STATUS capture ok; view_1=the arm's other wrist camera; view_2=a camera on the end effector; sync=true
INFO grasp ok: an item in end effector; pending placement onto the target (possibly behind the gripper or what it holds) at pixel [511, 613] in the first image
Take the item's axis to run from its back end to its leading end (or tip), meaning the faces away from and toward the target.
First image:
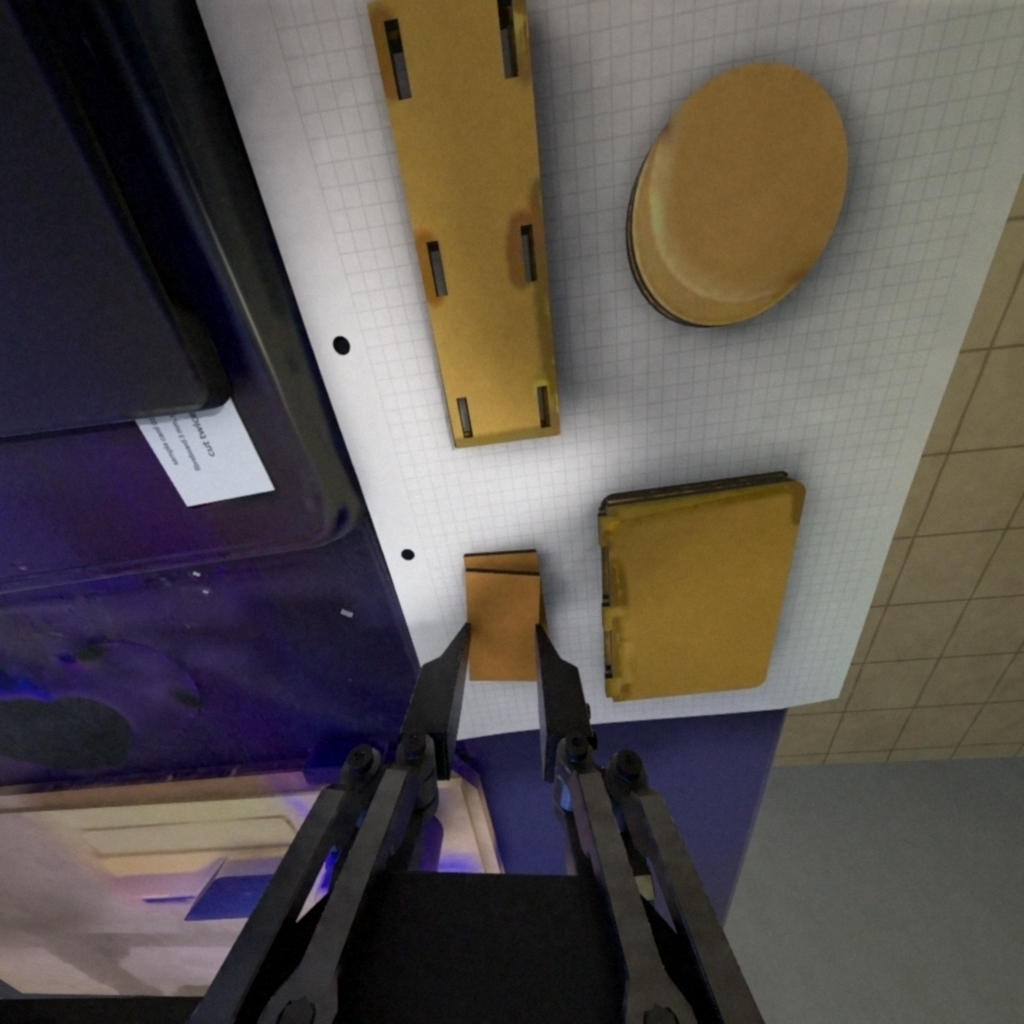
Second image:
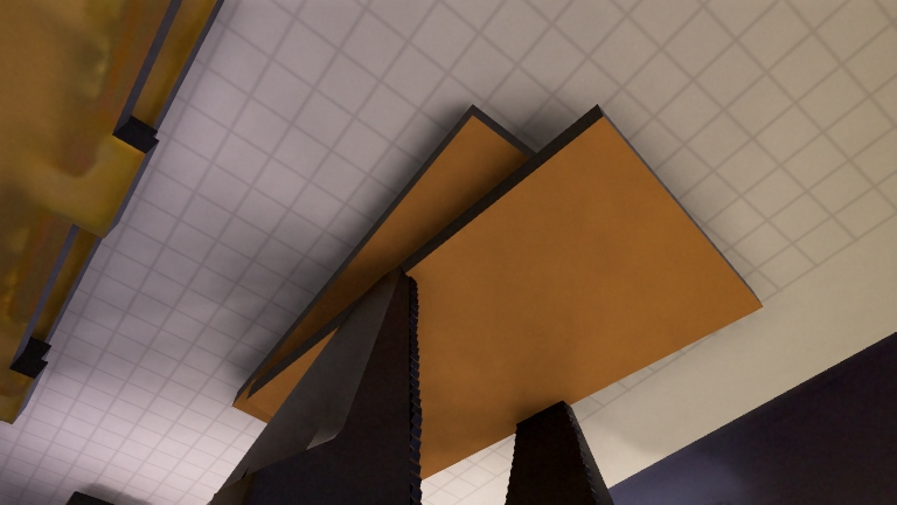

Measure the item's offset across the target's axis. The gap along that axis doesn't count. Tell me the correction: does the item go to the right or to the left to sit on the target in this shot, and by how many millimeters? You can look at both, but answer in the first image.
To the right, 2.9 millimeters

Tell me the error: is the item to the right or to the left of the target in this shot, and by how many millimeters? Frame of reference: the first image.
To the left, 2.9 millimeters

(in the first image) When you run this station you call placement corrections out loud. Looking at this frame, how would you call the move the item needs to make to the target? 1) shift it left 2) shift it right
2

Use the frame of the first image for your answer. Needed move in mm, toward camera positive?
7.0 mm

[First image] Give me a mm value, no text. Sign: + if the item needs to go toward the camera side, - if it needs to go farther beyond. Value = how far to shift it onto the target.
7.0

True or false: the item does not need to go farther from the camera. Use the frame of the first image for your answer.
True

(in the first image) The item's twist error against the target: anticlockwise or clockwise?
The twist error is clockwise.

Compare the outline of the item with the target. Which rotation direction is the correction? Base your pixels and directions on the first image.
Counterclockwise

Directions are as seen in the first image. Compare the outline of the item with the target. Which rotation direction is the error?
Clockwise
